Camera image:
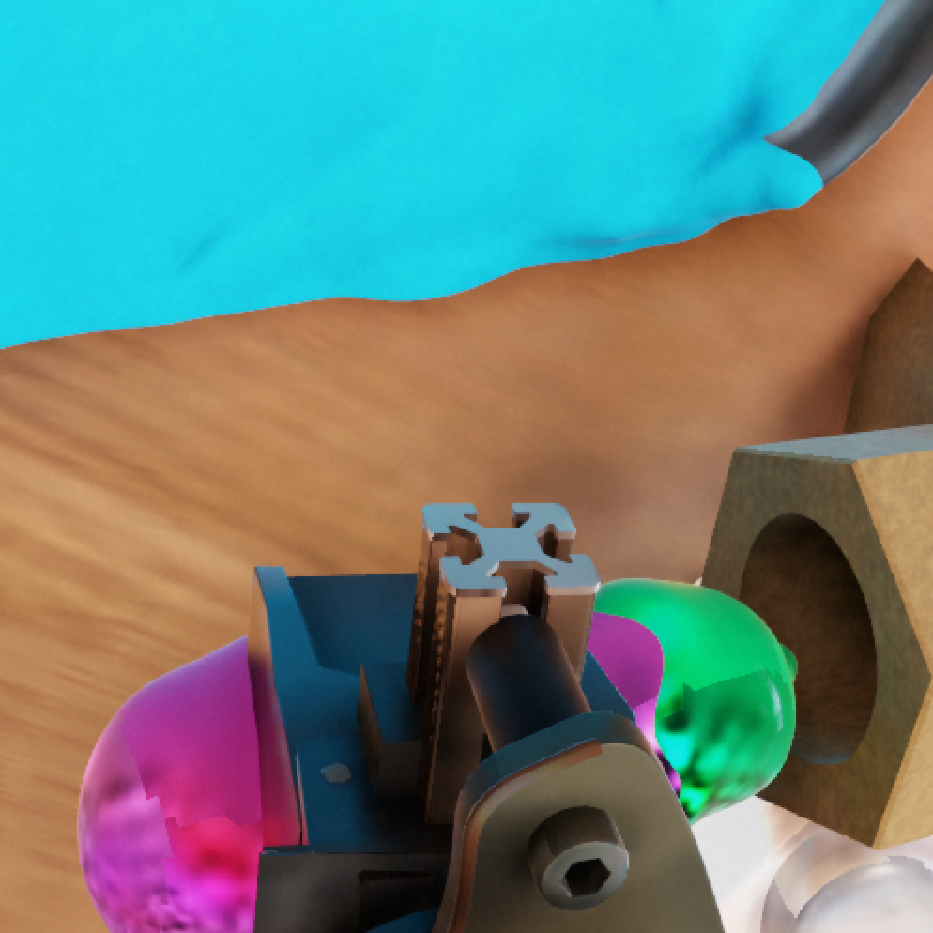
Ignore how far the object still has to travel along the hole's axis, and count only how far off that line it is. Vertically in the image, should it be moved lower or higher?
Higher

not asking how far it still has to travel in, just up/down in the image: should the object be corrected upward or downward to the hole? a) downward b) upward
b

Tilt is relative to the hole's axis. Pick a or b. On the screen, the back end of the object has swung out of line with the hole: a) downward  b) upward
a

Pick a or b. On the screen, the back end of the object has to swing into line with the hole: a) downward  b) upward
b
